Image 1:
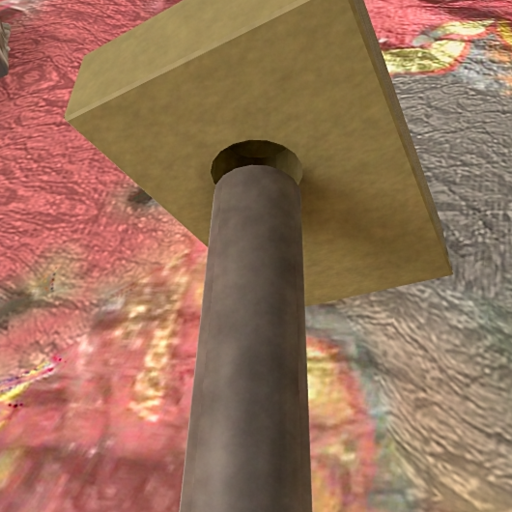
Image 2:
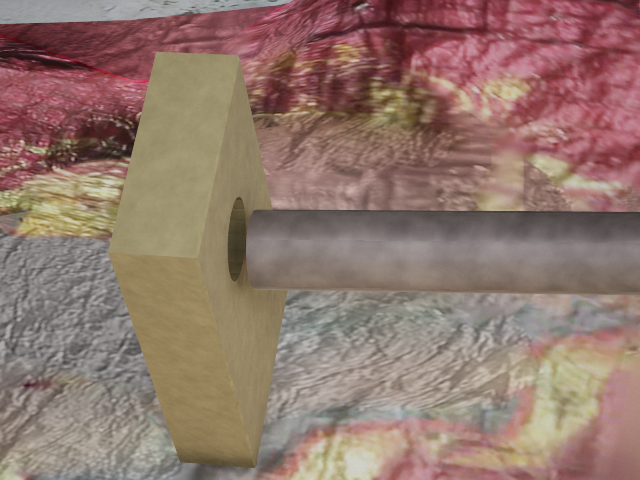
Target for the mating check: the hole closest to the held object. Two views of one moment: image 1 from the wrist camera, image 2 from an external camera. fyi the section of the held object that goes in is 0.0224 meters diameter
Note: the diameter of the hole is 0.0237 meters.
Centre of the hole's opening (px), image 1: (256, 173)
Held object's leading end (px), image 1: (257, 197)
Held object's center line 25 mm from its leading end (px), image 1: (254, 278)
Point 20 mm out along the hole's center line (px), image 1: (255, 238)
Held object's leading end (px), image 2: (255, 249)
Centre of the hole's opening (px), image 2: (236, 239)
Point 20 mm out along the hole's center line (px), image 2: (307, 243)
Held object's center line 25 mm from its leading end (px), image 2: (344, 250)
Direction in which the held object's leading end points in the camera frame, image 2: [-0.98, -0.01, 0.21]
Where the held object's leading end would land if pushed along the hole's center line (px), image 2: (237, 248)
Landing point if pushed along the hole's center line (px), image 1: (257, 181)

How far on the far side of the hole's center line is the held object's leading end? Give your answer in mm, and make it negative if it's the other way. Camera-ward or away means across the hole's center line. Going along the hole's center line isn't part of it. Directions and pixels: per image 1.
+3.1

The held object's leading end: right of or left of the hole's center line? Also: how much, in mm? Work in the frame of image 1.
0.3 mm right

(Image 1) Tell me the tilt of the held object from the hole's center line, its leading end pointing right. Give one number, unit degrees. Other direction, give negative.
+1

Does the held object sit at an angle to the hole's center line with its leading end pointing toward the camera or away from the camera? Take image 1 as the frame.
Away

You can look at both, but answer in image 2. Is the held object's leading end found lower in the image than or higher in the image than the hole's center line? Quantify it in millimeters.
2.6 mm lower

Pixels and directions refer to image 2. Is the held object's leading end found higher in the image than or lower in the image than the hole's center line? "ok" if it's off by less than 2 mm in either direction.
Lower

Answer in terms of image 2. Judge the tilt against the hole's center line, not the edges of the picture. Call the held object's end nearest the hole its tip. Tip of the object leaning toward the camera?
No

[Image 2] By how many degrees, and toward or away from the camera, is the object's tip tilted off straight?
3 degrees, away from the camera.
